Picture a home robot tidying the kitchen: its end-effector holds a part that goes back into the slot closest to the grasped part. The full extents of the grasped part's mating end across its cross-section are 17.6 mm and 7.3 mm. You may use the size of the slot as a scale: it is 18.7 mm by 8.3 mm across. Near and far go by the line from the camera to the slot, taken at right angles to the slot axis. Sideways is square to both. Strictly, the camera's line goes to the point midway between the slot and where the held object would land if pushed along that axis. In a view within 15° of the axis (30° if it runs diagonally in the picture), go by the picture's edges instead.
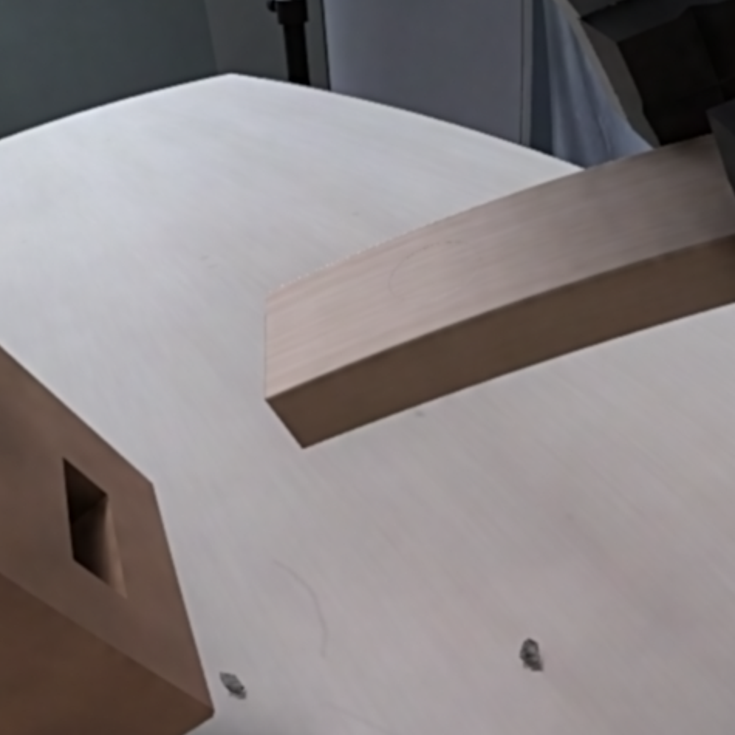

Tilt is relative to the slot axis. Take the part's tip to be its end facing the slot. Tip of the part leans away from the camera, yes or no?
Yes

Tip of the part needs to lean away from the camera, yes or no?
No

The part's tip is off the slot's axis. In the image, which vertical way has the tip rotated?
Up

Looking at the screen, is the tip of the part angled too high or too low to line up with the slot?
Too high

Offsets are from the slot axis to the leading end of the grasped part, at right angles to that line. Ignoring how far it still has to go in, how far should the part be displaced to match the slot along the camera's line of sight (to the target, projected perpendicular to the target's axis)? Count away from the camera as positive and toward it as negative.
+4 mm

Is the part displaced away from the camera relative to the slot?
No

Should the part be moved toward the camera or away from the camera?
away from the camera
